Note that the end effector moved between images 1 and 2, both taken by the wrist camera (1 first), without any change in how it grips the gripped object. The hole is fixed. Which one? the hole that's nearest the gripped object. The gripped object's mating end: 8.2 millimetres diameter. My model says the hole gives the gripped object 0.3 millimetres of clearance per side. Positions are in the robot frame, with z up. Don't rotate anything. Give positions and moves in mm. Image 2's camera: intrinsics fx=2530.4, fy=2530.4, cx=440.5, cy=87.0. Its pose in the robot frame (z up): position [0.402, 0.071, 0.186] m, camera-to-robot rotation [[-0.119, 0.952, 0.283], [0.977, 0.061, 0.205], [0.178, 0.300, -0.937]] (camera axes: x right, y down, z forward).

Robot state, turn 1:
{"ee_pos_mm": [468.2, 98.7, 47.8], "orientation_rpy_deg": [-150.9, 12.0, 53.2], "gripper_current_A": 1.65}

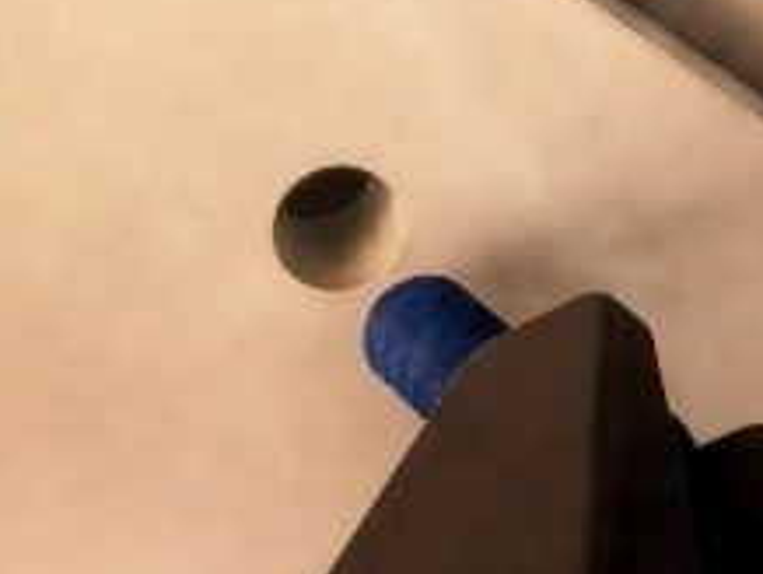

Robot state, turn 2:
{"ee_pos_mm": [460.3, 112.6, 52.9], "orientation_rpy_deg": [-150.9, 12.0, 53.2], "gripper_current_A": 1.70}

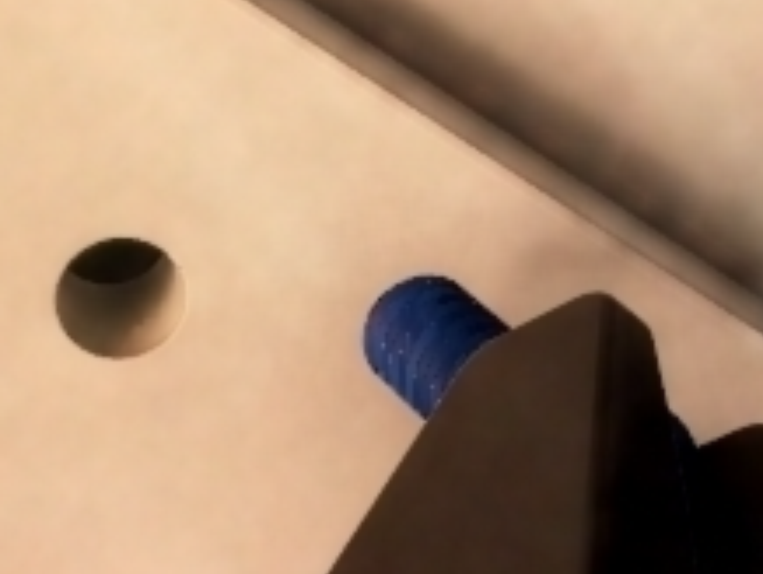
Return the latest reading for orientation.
[-150.9, 12.0, 53.2]
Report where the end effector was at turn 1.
[468.2, 98.7, 47.8]
